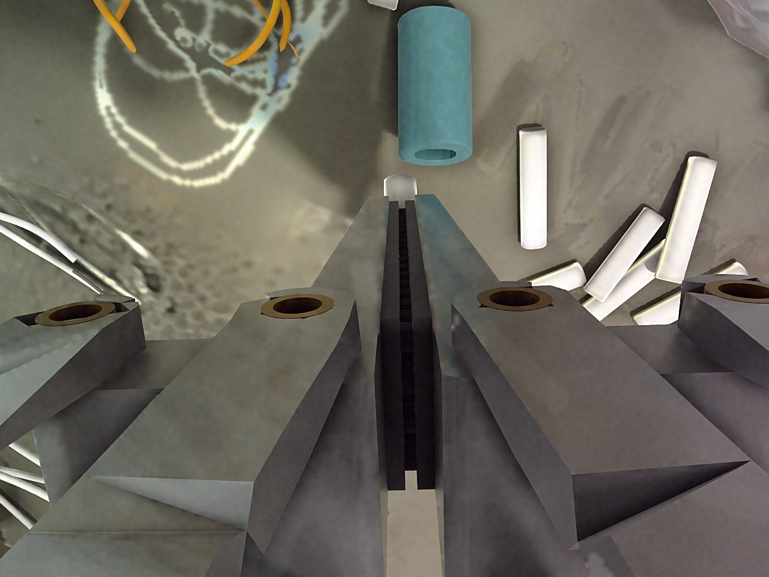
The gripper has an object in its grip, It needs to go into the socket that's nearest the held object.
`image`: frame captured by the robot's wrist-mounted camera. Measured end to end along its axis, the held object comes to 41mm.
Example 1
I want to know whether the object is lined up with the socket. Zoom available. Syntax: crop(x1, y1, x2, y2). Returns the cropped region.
crop(310, 80, 490, 260)
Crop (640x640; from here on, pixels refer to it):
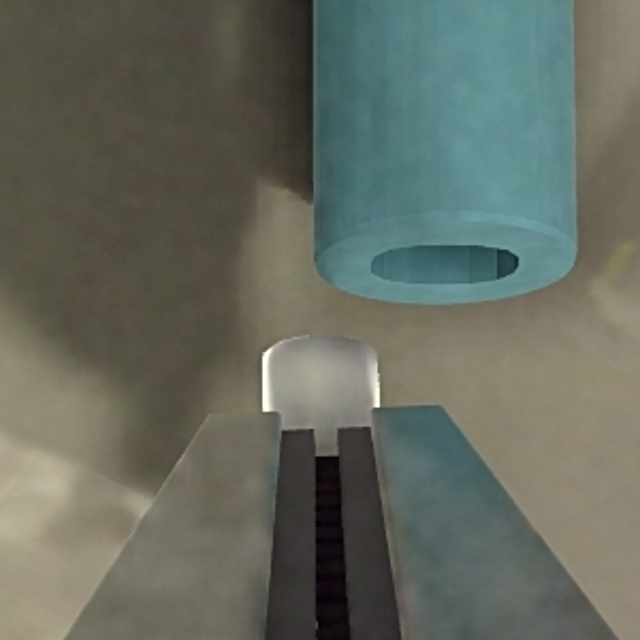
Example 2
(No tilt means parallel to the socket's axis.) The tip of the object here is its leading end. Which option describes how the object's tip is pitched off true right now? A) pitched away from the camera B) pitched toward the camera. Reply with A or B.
A
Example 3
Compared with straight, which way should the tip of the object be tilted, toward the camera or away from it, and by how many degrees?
Toward the camera, 14.2°
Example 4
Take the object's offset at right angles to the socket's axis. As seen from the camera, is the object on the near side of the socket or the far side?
near
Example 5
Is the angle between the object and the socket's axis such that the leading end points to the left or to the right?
left
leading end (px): (319, 355)
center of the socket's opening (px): (444, 265)
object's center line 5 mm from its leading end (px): (322, 420)
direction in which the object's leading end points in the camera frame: [-0.03, -0.94, 0.35]
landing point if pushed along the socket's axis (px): (319, 246)
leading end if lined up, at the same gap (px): (445, 371)
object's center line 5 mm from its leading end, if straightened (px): (319, 427)
